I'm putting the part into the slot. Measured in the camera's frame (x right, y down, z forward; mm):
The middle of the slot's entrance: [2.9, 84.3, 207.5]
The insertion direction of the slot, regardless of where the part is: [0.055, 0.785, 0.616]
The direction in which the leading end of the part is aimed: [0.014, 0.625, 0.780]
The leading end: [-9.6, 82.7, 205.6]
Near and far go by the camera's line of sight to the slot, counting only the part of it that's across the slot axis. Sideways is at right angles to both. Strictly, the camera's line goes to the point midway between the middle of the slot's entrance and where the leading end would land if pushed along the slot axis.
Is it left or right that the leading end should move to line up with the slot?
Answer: right
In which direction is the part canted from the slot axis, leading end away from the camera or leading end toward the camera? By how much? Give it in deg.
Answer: 13° away
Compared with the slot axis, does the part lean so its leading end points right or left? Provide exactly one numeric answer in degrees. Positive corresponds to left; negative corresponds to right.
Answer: 1
